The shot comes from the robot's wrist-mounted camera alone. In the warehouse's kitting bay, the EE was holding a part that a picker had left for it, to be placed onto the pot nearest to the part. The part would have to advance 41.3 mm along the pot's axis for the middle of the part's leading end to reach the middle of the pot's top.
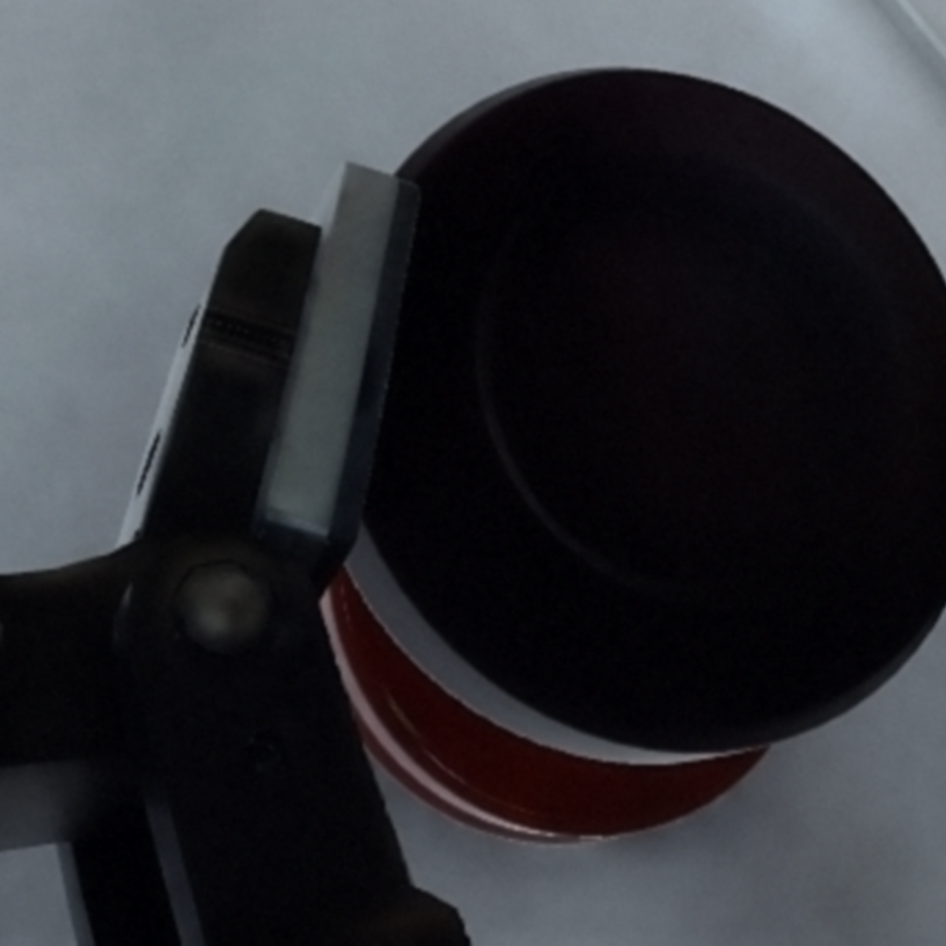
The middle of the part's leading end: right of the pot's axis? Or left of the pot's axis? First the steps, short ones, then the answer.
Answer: Leading end at [631, 419], pot at [595, 549]
Gap along the axis ≈ 41.3 mm
Pushed straight on, it lands at [494, 521]
Its miss has a component of 103.3 px left
Scale that way ≈ 7.81 px/mm
Offset = 103.3 / 7.81 = 13.2 mm
Final answer: Left
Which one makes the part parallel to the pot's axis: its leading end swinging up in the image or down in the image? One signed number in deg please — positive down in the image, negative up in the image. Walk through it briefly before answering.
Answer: Leading end at [631, 419]
10 mm back along its center line: [672, 389]
If it were straight, that would be at [673, 388]
The difference has a component of 1.4 px down in the image
At about 9.94 px/mm, that's 1.4 / 9.94 = 0.1 mm
Its tail end leans asin(0.1 / 10) = 1° that way, so its leading end points up in the image
Final answer: 1
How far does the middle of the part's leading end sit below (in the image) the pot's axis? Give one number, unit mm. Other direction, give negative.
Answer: -1.8
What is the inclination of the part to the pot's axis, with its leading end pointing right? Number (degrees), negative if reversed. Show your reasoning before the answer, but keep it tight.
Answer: Leading end at [631, 419]
10 mm back along its center line: [672, 389]
If it were straight, that would be at [673, 388]
The difference has a component of 1.1 px left
At about 9.65 px/mm, that's 1.1 / 9.65 = 0.1 mm
Its tail end leans asin(0.1 / 10) = 1° that way, so its leading end points right
Final answer: 1
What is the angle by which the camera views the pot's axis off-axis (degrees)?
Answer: 26
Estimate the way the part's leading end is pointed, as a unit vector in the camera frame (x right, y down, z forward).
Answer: [-0.42, 0.41, 0.81]
